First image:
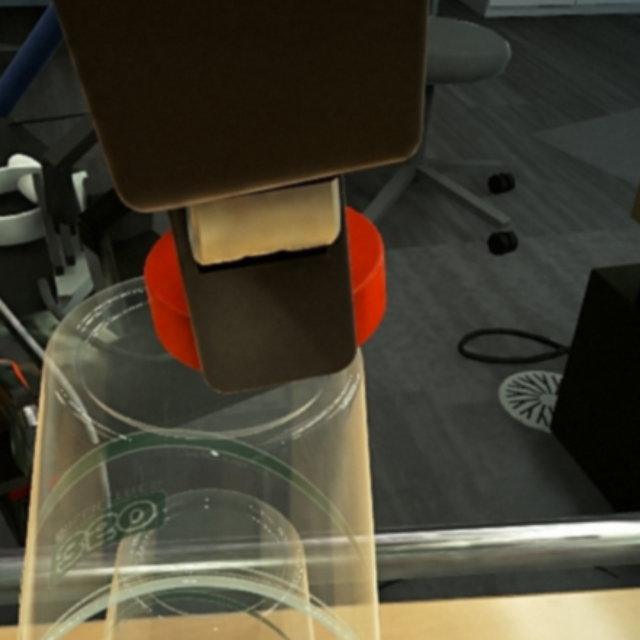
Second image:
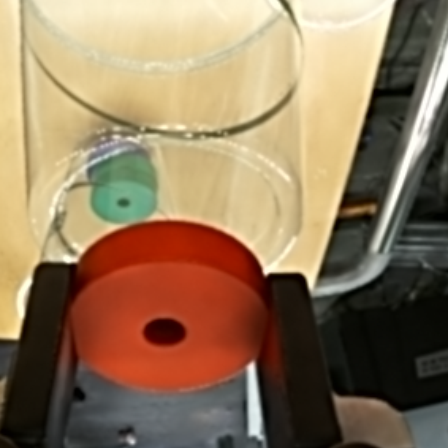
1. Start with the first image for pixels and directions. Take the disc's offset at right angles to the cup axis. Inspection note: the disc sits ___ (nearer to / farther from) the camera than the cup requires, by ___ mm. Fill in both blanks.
Farther from, 1.5 mm
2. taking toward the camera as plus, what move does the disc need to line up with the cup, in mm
+1.5 mm
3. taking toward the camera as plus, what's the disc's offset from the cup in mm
-1.5 mm
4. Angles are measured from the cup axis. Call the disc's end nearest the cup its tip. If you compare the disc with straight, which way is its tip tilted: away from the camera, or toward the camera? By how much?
Away from the camera, 3 degrees
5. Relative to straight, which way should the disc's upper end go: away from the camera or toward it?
Its upper end should go away from the camera.
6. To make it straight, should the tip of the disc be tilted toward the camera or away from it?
The tip should be tilted 3° toward the camera.
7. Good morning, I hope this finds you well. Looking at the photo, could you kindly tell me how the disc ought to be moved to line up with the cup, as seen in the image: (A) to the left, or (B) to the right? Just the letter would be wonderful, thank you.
A
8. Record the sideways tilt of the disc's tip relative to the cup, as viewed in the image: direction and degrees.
Right, 9°
